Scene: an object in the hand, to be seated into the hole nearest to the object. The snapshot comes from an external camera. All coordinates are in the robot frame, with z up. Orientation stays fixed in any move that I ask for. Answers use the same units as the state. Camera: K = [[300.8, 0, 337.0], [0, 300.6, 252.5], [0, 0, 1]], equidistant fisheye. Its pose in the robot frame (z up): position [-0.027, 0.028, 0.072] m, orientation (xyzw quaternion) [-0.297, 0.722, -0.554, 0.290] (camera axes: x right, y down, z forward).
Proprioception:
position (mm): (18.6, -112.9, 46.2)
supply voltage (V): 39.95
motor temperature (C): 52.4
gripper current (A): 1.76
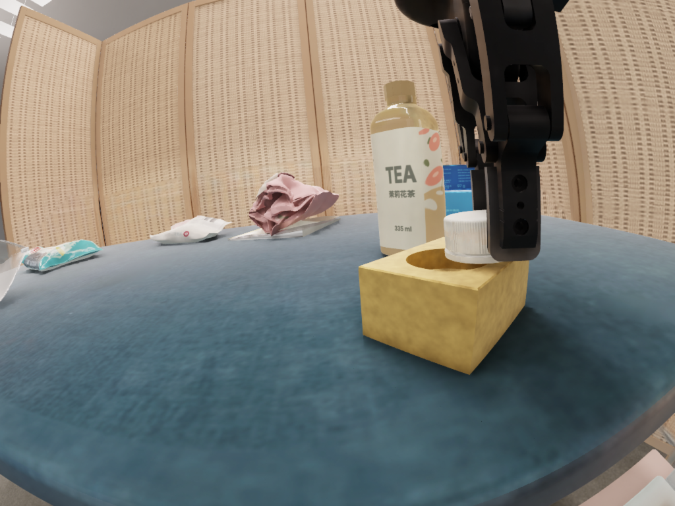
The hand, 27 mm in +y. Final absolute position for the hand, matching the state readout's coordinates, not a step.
(18.6, -85.9, 46.2)
